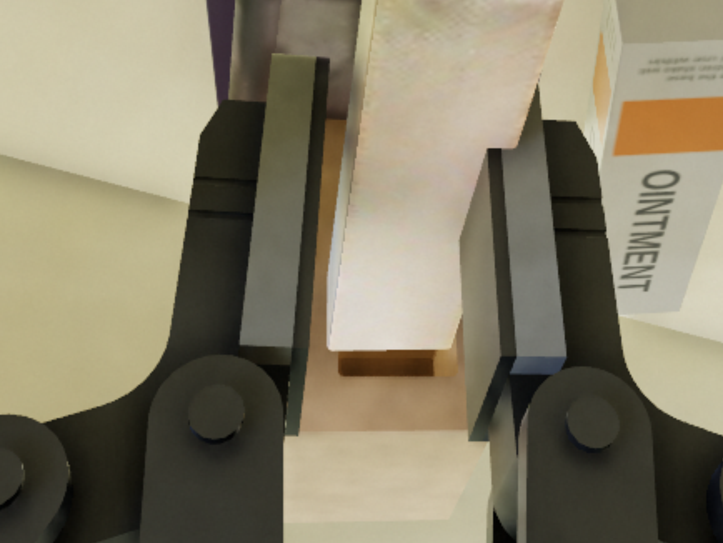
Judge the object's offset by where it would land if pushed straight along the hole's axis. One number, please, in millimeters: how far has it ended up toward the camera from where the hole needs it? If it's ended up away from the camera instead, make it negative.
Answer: +4.0 mm
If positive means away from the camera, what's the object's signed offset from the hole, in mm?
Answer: -4.0 mm
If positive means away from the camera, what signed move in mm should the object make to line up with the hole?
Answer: +4.0 mm
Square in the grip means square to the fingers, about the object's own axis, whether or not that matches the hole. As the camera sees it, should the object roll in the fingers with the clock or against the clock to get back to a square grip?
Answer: with the clock
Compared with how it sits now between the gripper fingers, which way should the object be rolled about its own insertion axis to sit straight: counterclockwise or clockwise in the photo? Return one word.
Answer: clockwise
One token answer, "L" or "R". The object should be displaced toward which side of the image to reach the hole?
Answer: R
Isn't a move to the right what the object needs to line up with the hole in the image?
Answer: Yes
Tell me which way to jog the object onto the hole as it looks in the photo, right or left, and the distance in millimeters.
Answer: Right, 2.4 millimeters
